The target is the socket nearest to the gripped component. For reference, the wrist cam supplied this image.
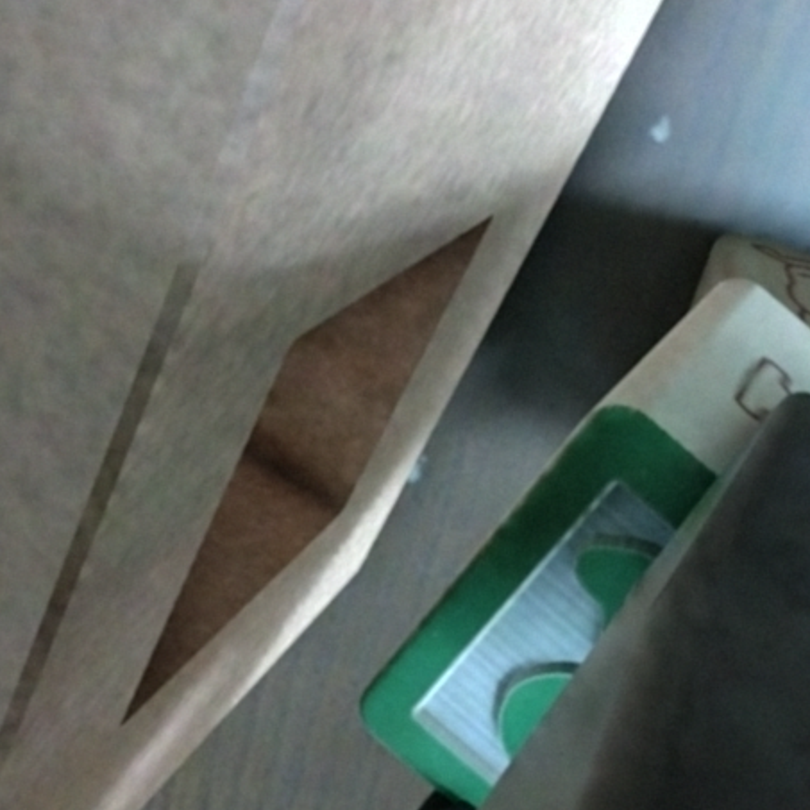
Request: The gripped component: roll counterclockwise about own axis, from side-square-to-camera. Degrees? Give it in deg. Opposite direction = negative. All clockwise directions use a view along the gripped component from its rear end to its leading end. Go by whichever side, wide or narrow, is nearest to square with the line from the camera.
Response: 32
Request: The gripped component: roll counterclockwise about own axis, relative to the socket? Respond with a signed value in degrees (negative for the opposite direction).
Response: 1
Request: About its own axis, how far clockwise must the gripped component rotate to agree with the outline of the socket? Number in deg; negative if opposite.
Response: 1
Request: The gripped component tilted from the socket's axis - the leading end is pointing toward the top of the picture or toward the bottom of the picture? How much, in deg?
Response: Up, 9°
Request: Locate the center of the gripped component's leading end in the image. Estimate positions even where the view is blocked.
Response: (555, 469)
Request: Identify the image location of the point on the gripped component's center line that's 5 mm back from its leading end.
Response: (609, 515)
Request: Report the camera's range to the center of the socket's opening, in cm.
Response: 8.4 cm
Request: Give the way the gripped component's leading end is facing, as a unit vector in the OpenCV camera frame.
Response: [-0.76, -0.65, 0.00]
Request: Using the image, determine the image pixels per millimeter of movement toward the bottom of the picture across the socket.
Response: 14.8
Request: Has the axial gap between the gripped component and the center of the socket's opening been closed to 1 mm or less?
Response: No
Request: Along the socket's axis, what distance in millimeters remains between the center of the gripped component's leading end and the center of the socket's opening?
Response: 14 mm
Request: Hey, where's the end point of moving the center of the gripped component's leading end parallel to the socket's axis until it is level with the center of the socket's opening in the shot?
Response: (380, 360)
